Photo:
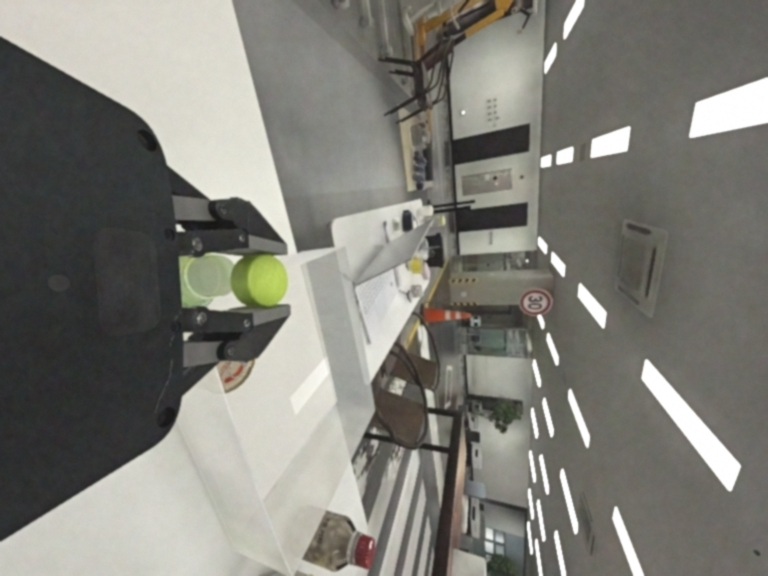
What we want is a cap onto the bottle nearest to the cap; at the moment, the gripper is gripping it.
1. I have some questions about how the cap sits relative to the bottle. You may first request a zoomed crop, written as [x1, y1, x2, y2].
[150, 210, 300, 360]
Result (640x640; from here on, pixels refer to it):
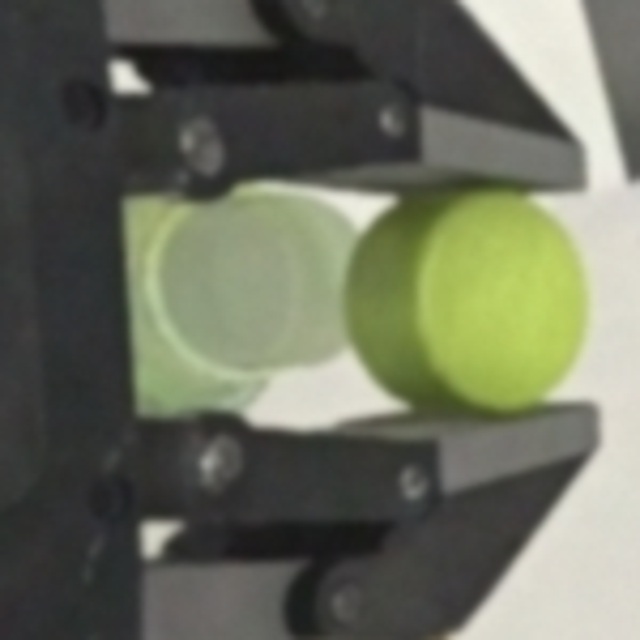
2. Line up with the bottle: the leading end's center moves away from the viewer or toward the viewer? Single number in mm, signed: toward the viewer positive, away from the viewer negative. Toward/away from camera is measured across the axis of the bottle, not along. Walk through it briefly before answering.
Leading end at (445, 303), bottle at (300, 280)
Gap along the axis ≈ 29.3 mm
Pushed straight on, it lands at (290, 310)
Its miss has a component of 12.9 px toward the viewer
Scale that way ≈ 6.38 px/mm
Offset = 12.9 / 6.38 = 2.0 mm
Answer: -2.0
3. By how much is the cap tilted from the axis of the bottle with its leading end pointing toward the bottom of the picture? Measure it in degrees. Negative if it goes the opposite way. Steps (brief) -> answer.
Leading end at (445, 303)
10 mm back along its center line: (499, 301)
If it were straight, that would be at (503, 300)
The difference has a component of 0.4 px toward the bottom of the picture
At about 7.6 px/mm, that's 0.4 / 7.6 = 0.1 mm
Its tail end leans asin(0.1 / 10) = 1° that way, so its leading end points toward the top of the picture
Answer: -1
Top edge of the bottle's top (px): (292, 190)
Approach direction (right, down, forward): [-0.93, 0.03, 0.36]
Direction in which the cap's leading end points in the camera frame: [-0.91, 0.02, 0.40]
